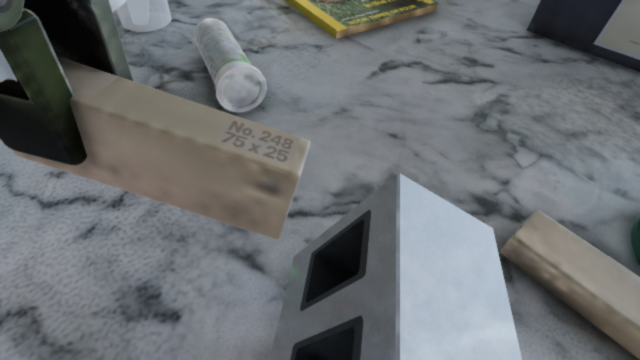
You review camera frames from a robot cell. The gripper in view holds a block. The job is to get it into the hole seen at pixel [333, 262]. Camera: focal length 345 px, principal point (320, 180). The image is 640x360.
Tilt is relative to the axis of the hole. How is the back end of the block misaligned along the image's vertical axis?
Tilted down

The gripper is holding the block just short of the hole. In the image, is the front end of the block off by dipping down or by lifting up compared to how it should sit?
up

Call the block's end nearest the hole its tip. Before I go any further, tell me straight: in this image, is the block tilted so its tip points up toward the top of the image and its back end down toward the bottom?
Yes

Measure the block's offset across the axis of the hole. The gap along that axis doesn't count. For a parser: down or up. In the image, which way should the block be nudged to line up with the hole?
down

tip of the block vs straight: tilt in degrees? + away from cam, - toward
-14.2°

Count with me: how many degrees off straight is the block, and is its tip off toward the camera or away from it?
14.2 degrees, toward the camera.
